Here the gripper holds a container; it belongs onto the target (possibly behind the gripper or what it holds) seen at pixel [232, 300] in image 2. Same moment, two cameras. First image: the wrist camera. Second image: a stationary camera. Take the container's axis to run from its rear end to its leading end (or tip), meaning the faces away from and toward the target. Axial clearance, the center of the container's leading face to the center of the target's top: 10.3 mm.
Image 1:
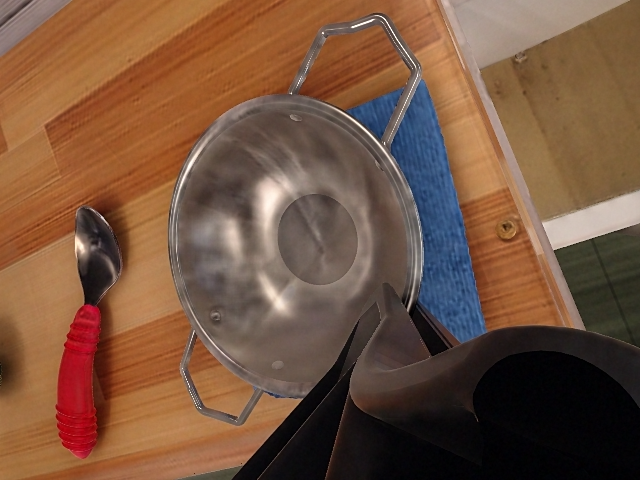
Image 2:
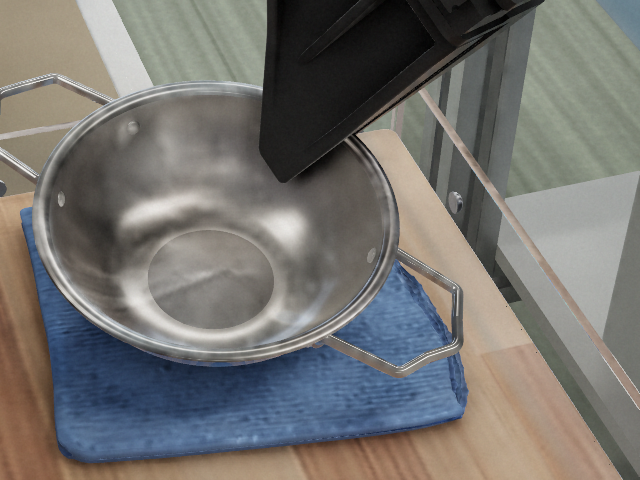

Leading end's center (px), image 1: (316, 239)
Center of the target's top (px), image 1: (331, 253)
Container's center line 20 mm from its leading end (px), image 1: (287, 246)
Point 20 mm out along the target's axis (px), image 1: (314, 258)
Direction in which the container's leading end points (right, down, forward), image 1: [0.48, -0.11, 0.87]
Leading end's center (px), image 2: (210, 279)
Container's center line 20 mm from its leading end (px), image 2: (214, 233)
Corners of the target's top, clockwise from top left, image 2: (19, 203), (371, 166), (470, 409), (62, 465)
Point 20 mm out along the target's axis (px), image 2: (234, 247)
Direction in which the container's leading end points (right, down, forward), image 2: [-0.10, 0.64, 0.76]
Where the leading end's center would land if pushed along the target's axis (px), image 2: (210, 306)
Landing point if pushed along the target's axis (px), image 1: (324, 238)
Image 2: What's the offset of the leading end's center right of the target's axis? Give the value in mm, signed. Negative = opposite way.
-6.3
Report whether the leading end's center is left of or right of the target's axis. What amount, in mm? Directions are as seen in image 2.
6.3 mm left
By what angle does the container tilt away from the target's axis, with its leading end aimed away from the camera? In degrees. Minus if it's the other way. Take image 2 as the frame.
9.1
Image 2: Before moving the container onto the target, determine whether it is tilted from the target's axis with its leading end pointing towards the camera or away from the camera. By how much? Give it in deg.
9.1° away
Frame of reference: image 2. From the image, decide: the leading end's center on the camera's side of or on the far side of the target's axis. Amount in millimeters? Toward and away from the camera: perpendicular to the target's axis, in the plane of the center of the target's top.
2.6 mm to the camera's side
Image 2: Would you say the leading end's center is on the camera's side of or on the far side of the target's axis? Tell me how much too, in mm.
2.6 mm to the camera's side
